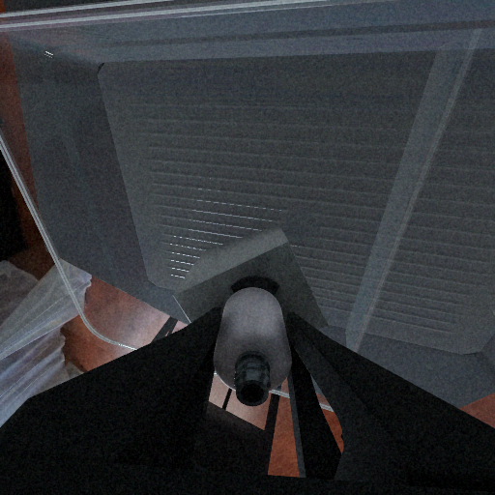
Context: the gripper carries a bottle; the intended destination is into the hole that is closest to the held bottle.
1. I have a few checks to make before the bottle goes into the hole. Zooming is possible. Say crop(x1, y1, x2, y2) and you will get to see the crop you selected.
crop(150, 220, 370, 440)
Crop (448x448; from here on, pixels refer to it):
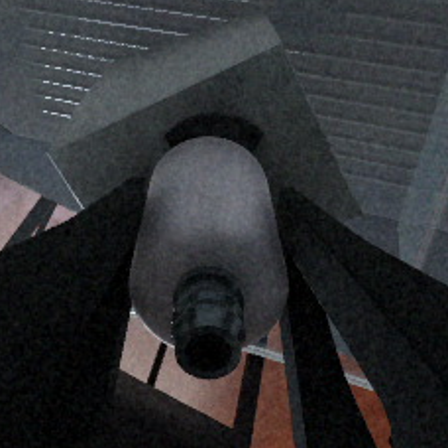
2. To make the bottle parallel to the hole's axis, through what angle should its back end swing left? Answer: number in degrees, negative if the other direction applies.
-0.5
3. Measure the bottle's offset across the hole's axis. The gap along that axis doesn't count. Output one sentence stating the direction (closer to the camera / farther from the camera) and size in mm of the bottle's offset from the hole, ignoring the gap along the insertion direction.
The bottle is 4.3 mm farther from the camera.
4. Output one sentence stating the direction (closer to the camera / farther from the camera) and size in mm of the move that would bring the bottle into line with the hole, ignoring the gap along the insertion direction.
Move it 4.3 mm closer to the camera.
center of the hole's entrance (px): (215, 170)
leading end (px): (208, 188)
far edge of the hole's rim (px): (216, 225)
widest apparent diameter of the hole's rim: 125 px
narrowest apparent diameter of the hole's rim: 112 px
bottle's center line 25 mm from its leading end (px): (208, 250)
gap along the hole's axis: 1.2 mm
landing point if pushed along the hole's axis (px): (208, 185)
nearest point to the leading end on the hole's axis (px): (215, 173)
